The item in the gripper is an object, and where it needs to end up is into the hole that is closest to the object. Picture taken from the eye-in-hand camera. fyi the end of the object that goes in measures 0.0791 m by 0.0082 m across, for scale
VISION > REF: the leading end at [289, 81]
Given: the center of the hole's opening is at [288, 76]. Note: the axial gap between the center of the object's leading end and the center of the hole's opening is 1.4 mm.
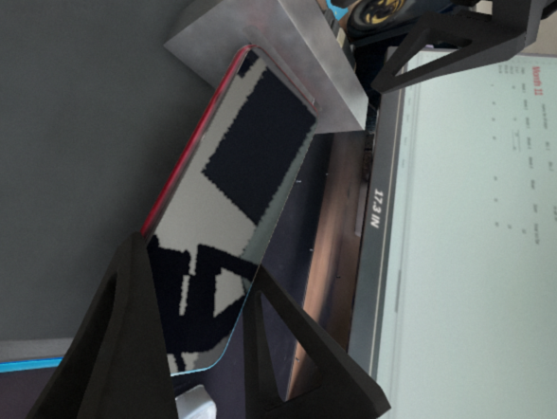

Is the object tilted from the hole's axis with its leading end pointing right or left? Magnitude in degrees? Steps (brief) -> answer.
Leading end at [289, 81]
50 mm back along its center line: [256, 154]
If it were straight, that would be at [269, 156]
The difference has a component of 13.2 px left
At about 1.8 px/mm, that's 13.2 / 1.8 = 7.3 mm
Its rear end leans asin(7.3 / 50) = 8° that way, so its leading end points right
So: right, 8°
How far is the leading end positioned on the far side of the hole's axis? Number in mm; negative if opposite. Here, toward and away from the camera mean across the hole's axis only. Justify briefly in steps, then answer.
Leading end at [289, 81], hole at [288, 76]
Gap along the axis ≈ 1.4 mm
Pushed straight in, it lands at [289, 79]
Its miss has a component of 2.6 px to the far side
Scale that way ≈ 1.07 px/mm
Offset = 2.6 / 1.07 = 2.4 mm
So: 2.4
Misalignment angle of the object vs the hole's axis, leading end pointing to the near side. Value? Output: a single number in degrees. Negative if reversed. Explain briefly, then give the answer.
If it were straight, the object would be seen about 53° from end-on
It's seen about 61° from end-on
Its rear end leans 61 - 53 = 8° to the far side, so its leading end points to the near side
So: 8
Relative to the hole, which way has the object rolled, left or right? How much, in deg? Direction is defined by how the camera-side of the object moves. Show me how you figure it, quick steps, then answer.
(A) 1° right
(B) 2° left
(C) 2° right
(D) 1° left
Across its leading end, its midline runs from [255, 43] to [315, 110]
Matched to the hole, that would run from [256, 42] to [314, 110]
So it's rolled about 2° left
So: B
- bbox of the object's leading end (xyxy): [253, 43, 316, 110]
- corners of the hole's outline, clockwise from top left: [239, 30], [253, 22], [323, 110], [311, 112]
